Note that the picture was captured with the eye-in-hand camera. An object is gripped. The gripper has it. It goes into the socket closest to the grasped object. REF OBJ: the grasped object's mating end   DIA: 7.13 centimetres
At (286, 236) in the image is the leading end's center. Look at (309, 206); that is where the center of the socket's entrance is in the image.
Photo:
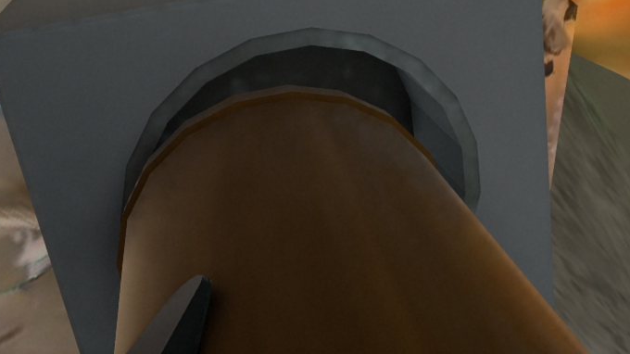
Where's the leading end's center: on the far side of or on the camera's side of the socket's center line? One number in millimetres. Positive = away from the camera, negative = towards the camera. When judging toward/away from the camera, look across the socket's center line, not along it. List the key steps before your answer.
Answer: Leading end at (286, 236), socket at (309, 206)
Gap along the axis ≈ 1.5 mm
Pushed straight in, it lands at (285, 233)
Its miss has a component of 15.9 px away from the camera
Scale that way ≈ 4.02 px/mm
Offset = 15.9 / 4.02 = 4.0 mm
Answer: 4.0
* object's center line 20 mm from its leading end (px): (300, 281)
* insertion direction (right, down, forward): [-0.23, -0.35, 0.91]
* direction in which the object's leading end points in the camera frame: [-0.21, -0.36, 0.91]
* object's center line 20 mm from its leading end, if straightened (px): (302, 280)
